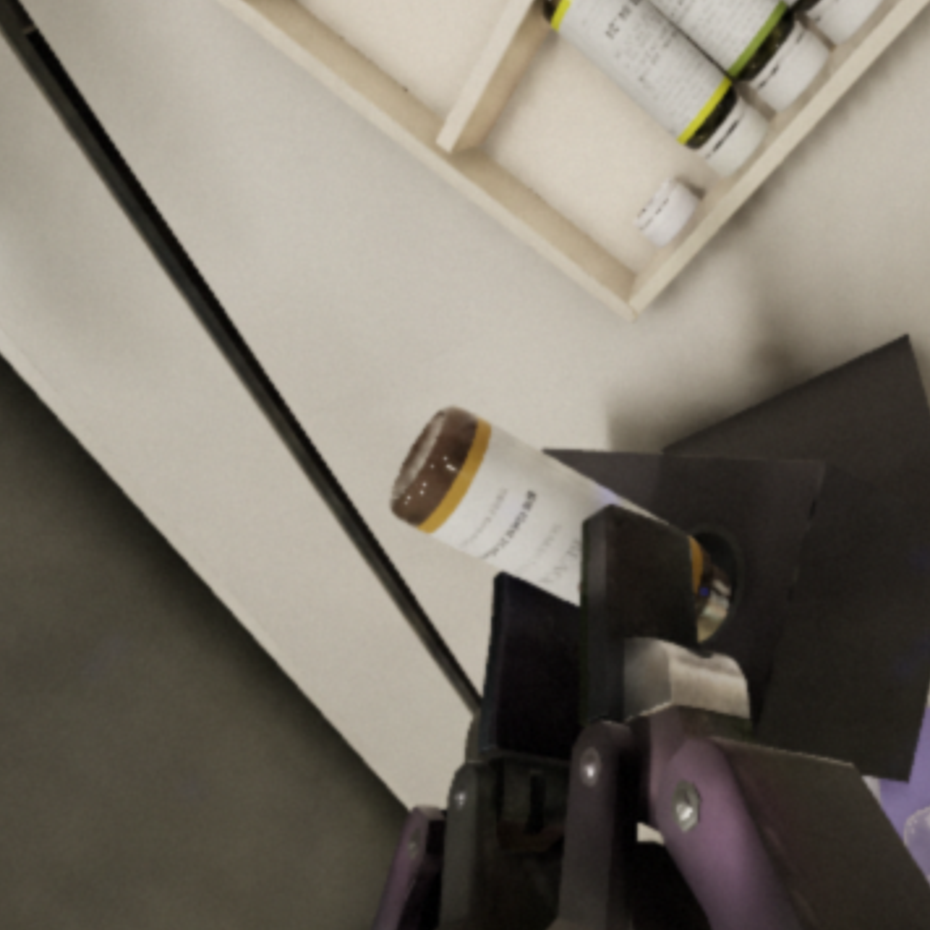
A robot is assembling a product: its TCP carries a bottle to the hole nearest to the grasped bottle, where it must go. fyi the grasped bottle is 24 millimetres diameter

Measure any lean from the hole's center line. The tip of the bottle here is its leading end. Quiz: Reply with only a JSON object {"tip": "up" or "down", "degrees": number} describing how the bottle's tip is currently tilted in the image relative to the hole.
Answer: {"tip": "down", "degrees": 9}
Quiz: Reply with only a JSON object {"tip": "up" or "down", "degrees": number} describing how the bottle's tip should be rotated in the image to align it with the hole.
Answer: {"tip": "up", "degrees": 9}
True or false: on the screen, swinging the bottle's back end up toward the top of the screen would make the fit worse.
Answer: True
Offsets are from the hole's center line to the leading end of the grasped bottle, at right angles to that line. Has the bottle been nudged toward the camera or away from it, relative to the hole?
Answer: Toward it
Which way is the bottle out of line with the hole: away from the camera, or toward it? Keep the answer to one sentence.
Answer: It is out of line toward the camera.
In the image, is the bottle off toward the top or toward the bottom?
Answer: Bottom
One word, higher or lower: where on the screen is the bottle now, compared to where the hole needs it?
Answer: lower
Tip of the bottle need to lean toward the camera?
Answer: No
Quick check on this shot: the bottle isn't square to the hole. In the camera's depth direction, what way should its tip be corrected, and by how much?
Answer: Away from the camera, 5°
